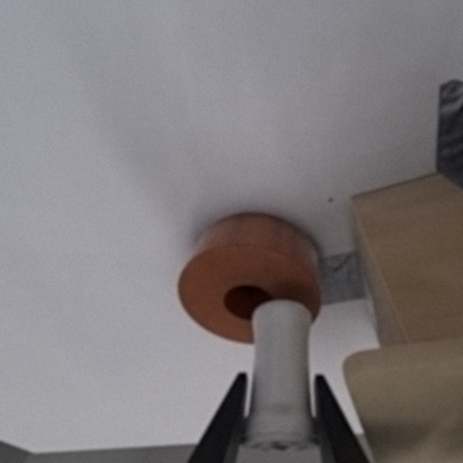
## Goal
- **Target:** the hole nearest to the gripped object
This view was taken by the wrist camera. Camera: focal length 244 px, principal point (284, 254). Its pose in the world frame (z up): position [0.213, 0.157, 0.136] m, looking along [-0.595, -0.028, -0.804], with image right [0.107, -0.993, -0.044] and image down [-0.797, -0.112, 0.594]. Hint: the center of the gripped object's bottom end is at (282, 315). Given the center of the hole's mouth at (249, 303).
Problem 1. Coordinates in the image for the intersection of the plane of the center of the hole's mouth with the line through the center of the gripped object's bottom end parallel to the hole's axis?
(283, 295)
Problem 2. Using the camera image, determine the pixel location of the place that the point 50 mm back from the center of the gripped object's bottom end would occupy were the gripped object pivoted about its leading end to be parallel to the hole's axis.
(275, 423)
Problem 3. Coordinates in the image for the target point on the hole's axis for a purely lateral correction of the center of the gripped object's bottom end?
(245, 324)
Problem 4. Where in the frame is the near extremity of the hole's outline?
(251, 285)
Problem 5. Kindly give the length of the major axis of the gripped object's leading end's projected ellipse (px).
57 px
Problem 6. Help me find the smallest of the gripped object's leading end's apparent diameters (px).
30 px
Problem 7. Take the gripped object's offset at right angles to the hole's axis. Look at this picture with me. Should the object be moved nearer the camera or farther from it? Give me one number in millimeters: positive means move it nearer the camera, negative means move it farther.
-11 mm
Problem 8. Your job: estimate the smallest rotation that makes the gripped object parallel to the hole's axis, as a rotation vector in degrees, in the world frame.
[-3, 8, 0]
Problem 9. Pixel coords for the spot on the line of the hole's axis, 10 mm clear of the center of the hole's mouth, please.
(246, 317)
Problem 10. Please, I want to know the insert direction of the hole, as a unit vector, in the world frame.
[0.00, 0.00, -1.00]
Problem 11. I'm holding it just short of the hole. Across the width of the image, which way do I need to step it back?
To the left.
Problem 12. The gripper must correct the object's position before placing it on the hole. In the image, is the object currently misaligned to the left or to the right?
To the right
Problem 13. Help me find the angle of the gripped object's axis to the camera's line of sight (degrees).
59 degrees
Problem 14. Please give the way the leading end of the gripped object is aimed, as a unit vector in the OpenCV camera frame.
[0.01, -0.71, 0.71]
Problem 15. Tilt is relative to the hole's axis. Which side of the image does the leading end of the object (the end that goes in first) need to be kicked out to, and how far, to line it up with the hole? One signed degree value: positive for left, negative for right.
-3°
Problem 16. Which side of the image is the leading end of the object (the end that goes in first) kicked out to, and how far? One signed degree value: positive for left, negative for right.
3°
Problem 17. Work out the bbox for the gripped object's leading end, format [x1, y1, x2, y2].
[253, 299, 310, 329]
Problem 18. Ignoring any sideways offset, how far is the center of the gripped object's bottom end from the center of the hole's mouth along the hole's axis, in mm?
15 mm
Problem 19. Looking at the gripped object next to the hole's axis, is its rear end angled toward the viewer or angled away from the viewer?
Away
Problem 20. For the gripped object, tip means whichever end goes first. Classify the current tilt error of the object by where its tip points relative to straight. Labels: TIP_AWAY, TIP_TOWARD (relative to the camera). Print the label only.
TIP_TOWARD
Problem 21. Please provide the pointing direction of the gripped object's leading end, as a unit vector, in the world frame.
[0.15, 0.05, -0.99]
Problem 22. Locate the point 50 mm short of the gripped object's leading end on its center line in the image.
(280, 429)
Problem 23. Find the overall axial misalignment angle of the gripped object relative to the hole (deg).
9 degrees
